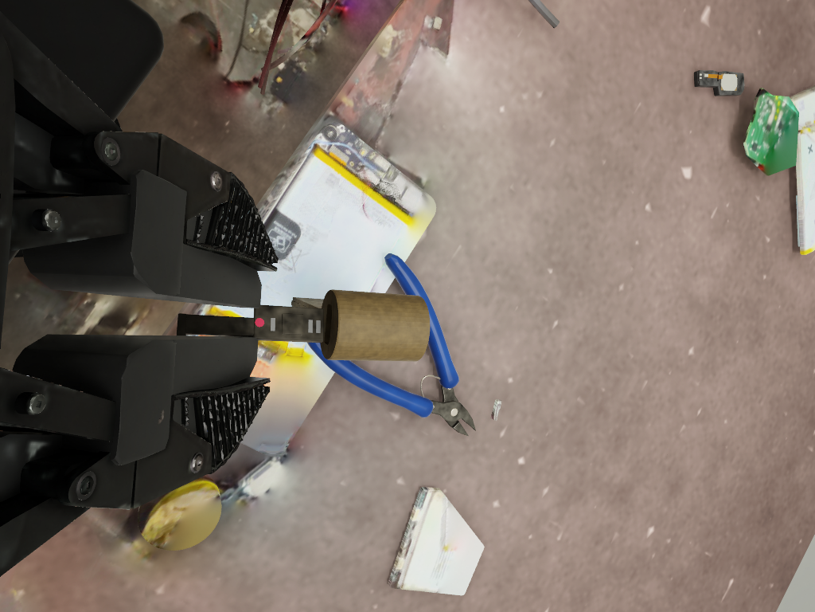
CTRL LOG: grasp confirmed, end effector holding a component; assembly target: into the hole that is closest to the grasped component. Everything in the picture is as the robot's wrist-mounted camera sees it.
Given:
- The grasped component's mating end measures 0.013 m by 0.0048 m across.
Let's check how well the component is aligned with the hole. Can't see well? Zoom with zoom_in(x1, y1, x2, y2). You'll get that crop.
zoom_in(200, 240, 400, 440)
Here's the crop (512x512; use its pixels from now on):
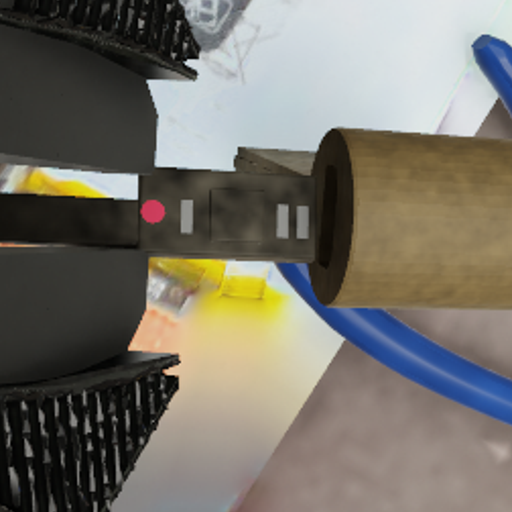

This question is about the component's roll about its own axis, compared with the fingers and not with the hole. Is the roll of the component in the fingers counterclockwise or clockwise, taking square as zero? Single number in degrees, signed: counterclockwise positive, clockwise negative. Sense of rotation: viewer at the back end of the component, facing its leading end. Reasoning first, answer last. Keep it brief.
Across its leading end, its midline runs from [314, 261] to [314, 178]
Square in the fingers, that would run from [312, 262] to [316, 176]
So it's rolled about 14° counterclockwise
Answer: +14

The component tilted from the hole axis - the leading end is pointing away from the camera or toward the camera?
Toward

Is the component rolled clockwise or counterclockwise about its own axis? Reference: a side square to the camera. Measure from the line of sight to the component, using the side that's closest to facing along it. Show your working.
Across its leading end, its midline runs from [314, 261] to [314, 178]
Square to the camera, that would run from [312, 262] to [316, 176]
So it's rolled about 14° counterclockwise
Answer: Counterclockwise

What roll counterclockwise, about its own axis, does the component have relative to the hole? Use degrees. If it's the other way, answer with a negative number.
+23

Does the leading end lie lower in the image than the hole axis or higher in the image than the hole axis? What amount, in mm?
Lower, 0.5 mm

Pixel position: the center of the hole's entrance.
[328, 216]

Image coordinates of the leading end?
[314, 219]

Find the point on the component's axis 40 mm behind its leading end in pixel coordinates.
[35, 205]

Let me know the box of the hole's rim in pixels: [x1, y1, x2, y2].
[318, 163, 337, 269]

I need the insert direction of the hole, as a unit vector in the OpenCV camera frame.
[0.91, 0.06, 0.40]

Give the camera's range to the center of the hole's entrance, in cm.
21.4 cm

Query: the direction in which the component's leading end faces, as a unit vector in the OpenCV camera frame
[0.94, 0.06, 0.34]

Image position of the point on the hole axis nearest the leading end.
[314, 216]

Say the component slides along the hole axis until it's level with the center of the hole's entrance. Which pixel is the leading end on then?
[328, 220]

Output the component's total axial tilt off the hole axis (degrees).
4 degrees
